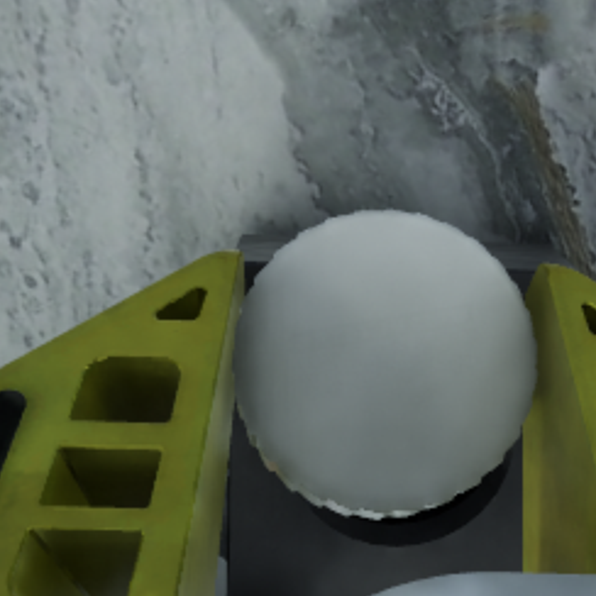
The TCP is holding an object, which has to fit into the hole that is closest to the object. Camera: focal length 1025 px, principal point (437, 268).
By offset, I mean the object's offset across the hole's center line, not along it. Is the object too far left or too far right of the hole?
left
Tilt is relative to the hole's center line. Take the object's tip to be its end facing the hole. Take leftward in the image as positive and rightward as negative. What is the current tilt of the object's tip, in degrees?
6°
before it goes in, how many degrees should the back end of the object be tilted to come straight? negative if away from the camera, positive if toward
-27°
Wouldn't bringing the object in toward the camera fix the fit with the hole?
No
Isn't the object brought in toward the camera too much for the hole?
Yes
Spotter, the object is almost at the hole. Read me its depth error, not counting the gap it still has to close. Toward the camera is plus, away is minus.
+24 mm
